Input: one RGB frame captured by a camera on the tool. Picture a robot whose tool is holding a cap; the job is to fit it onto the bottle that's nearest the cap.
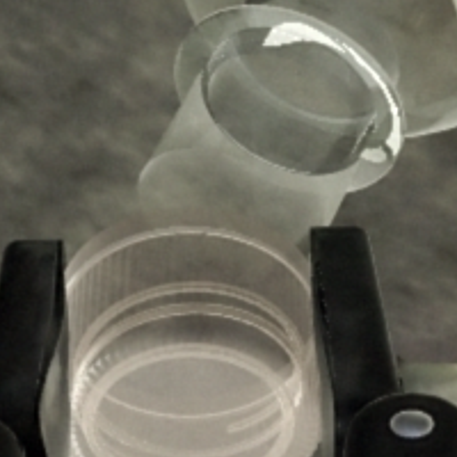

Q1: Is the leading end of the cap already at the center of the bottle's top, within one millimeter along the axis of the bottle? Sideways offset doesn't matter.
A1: no
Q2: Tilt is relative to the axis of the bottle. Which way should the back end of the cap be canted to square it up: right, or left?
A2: It should be canted left.
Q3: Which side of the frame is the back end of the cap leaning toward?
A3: Right
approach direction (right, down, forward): [0.37, -0.69, 0.62]
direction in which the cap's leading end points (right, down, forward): [-0.04, -0.63, 0.77]
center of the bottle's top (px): (281, 114)
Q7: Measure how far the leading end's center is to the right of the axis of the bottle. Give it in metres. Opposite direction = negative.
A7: +0.001
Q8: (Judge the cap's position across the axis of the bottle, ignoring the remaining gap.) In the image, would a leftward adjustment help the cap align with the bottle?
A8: Yes
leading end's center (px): (189, 306)
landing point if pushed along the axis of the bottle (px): (282, 132)
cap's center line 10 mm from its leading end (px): (189, 367)
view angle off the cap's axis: 43.4°
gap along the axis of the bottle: 0.030 m
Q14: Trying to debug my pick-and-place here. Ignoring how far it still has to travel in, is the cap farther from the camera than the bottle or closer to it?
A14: Farther
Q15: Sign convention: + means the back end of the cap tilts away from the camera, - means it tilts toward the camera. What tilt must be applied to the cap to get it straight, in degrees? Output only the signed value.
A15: +17.1
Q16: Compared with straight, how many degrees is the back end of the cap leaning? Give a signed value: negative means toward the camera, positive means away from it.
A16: -17.1°
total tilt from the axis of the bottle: 25.5°
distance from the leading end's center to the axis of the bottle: 0.003 m
